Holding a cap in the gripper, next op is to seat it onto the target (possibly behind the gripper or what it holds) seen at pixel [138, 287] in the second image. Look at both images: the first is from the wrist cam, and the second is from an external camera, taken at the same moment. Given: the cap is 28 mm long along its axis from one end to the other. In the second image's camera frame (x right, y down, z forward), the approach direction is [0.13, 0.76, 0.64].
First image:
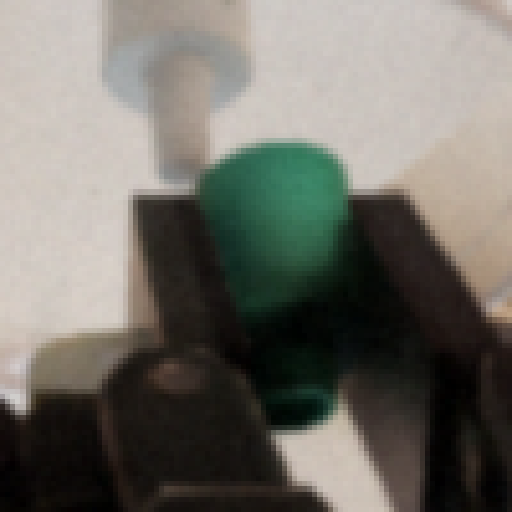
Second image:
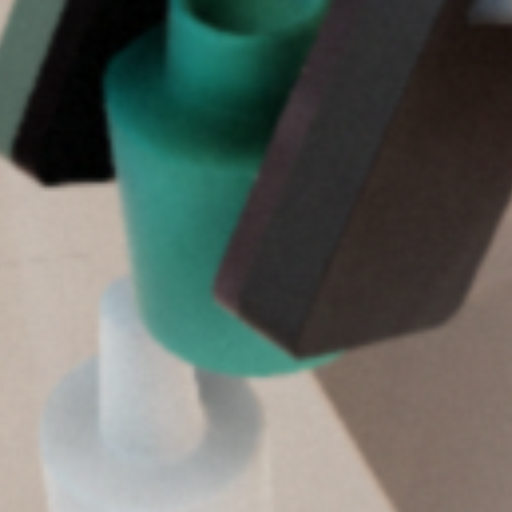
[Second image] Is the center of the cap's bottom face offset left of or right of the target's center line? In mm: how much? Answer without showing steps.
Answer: right, 8.9 mm

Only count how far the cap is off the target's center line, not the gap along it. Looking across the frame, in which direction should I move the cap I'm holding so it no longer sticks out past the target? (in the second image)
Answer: To the left.

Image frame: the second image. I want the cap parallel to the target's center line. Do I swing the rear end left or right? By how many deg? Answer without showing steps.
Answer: 0°

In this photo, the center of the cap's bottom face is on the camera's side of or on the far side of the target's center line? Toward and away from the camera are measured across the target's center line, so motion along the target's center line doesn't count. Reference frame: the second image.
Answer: camera's side

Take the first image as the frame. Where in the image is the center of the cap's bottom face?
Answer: (267, 186)

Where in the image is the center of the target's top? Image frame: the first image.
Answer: (183, 182)

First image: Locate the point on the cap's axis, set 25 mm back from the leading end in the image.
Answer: (286, 389)

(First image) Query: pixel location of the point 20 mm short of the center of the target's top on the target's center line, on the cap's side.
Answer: (192, 337)

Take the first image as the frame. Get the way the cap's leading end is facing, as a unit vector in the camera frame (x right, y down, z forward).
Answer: [0.01, -0.81, 0.59]

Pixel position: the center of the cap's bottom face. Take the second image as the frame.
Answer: (261, 289)

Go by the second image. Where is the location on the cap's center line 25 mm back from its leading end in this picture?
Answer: (252, 21)

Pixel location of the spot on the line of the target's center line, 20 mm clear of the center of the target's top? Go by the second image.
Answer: (122, 85)

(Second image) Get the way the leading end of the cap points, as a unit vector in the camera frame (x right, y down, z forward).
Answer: [0.14, 0.76, 0.64]

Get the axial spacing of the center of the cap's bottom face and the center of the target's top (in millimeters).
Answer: 2.9 mm

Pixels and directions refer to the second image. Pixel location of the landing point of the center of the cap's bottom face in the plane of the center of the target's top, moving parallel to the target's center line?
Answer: (262, 317)

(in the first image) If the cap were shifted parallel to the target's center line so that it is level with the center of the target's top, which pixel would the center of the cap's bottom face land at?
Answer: (265, 164)

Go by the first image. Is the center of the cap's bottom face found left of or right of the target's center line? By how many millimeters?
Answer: right, 9.2 mm
